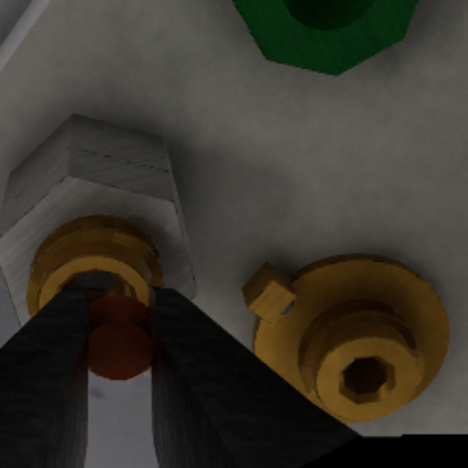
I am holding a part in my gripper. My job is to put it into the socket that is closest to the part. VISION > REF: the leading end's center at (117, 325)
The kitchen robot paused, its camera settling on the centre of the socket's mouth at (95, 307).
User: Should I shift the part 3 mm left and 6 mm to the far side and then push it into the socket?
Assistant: Yes. It's already straight, so go ahead.

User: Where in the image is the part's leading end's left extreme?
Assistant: (78, 325)

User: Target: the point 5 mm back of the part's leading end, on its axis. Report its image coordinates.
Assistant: (118, 343)

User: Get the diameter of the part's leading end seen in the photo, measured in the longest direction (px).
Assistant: 79 px

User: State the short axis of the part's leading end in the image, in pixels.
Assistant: 68 px

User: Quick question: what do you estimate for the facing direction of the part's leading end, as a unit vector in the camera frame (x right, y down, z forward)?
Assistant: [0.01, -0.35, 0.94]

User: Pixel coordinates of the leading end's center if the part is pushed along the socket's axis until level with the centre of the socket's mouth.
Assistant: (116, 277)

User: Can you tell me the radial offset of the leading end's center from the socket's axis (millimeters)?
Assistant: 7 mm
